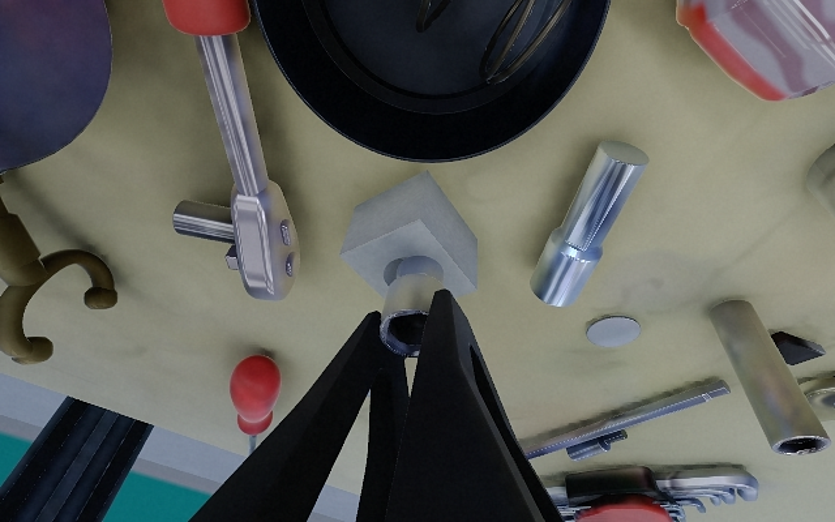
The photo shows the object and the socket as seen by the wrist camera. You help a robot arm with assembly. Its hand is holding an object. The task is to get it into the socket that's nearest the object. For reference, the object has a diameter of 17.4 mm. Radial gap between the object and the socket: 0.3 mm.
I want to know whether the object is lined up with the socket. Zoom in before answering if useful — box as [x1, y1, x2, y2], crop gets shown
[330, 200, 510, 380]
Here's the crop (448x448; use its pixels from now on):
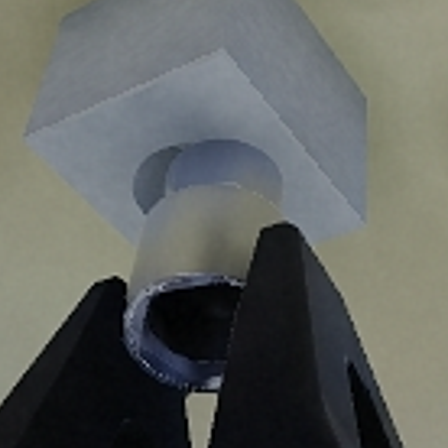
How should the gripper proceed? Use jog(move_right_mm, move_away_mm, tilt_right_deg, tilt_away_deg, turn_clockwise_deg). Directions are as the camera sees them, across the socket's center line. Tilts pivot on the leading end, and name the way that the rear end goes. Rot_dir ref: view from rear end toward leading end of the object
jog(-2.2, 3.6, 0, 9, 0)
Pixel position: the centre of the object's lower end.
(224, 185)
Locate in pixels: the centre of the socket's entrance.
(205, 194)
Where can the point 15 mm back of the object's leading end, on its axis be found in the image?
(214, 271)
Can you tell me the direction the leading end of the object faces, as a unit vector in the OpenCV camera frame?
[0.08, -0.59, 0.80]
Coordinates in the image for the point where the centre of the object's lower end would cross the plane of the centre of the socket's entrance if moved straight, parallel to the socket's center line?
(225, 177)
